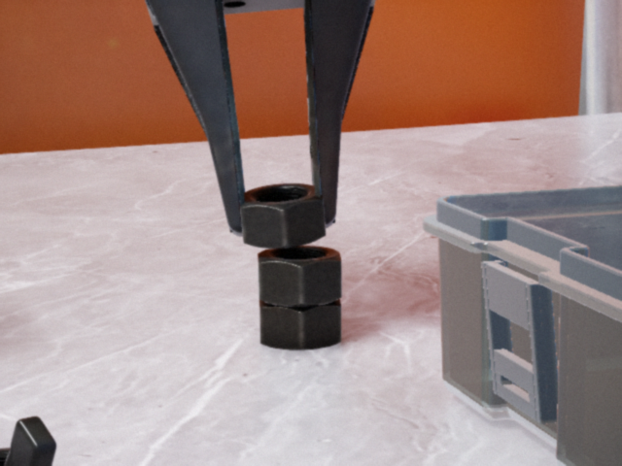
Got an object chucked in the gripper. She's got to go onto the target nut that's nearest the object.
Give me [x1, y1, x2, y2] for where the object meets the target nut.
[150, 140, 360, 350]
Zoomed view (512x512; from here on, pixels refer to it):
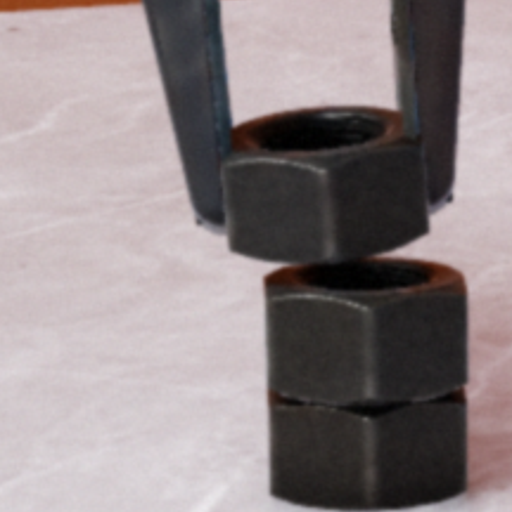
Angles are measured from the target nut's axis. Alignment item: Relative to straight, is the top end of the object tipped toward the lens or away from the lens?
The top end is tipped 6° toward the lens.
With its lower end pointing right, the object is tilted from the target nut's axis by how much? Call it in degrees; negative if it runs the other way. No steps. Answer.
4
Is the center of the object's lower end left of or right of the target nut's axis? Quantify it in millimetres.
4.2 mm left
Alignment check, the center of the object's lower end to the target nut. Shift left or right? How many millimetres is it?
4.2 mm right
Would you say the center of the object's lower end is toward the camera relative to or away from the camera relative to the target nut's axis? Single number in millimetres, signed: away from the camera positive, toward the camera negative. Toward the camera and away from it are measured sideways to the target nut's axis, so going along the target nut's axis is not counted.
3.3
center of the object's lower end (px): [327, 236]
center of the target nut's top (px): [364, 275]
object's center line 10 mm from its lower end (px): [320, 154]
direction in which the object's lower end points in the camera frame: [0.08, 0.96, 0.28]
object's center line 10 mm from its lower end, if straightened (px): [326, 152]
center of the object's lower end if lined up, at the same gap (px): [363, 240]
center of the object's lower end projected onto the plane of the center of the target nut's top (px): [328, 270]
